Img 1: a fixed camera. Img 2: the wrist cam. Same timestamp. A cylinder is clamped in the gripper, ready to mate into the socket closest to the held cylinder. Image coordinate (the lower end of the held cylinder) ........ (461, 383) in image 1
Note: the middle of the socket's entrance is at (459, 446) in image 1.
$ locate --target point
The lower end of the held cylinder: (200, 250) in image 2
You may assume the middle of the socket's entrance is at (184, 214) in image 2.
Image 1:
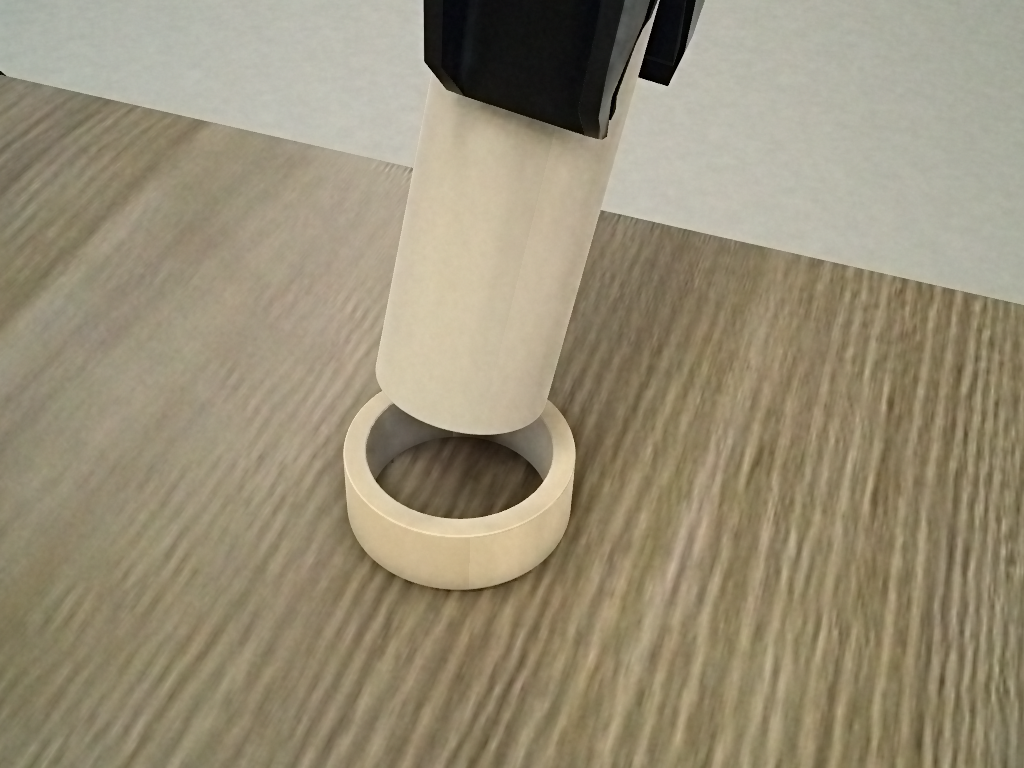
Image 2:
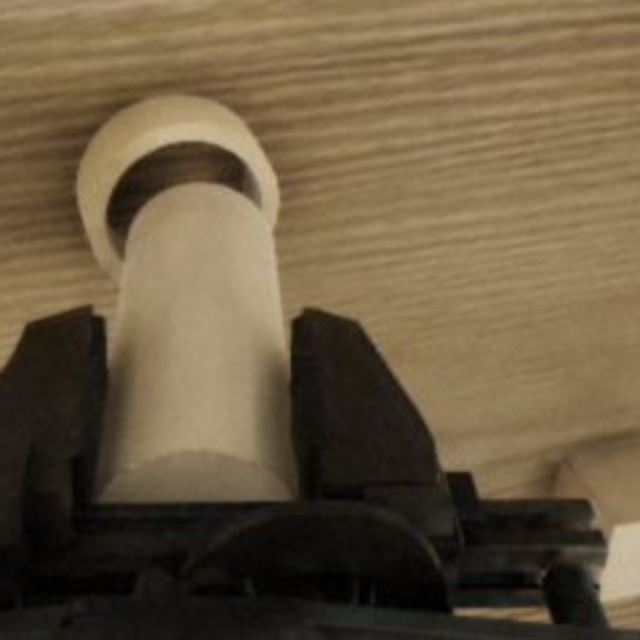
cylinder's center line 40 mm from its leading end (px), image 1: (512, 164)
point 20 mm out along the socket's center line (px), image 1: (460, 362)
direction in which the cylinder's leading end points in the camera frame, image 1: [-0.22, 0.82, 0.53]
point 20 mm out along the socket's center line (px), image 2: (206, 263)
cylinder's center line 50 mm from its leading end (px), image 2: (198, 382)
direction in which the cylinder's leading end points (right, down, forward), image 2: [-0.02, -0.49, 0.87]
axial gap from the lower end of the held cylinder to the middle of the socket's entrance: 15.2 mm
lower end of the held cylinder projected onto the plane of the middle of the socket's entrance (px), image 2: (184, 214)
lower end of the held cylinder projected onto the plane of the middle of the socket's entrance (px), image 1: (460, 446)
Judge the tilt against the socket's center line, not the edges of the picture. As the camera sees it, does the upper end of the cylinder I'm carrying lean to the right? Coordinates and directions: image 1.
Yes
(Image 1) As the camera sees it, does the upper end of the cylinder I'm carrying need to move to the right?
No
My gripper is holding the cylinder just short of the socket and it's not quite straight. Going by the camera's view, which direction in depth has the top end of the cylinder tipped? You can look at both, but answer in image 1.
Away from the camera
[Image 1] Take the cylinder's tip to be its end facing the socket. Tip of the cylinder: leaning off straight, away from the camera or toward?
Toward
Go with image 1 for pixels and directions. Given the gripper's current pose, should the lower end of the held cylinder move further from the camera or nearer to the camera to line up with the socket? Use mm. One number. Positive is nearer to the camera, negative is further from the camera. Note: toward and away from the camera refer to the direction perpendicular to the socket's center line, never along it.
0.1
